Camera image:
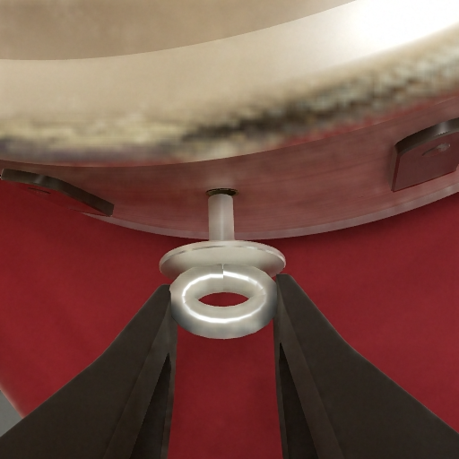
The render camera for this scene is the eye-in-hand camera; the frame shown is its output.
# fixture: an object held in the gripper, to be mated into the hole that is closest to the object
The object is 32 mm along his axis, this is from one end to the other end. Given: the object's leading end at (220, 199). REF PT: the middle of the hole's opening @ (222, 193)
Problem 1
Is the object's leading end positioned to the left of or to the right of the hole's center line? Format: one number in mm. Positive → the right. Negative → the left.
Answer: -0.5

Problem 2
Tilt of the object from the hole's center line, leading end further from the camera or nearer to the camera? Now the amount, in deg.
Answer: further, 13 degrees

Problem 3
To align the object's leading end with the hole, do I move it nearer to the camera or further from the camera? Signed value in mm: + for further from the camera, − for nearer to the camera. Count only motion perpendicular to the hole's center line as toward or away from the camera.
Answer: 3.7

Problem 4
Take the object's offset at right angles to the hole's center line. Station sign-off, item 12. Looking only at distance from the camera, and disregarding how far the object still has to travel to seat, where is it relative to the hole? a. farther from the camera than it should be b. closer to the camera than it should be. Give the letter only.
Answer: b

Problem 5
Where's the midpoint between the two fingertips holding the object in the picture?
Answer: (224, 300)

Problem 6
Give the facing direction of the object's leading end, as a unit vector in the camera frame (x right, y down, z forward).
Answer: [-0.04, -0.92, 0.38]

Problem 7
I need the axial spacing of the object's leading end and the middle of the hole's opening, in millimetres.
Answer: 2.2 mm

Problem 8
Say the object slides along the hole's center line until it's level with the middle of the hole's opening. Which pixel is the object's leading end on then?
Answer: (220, 190)
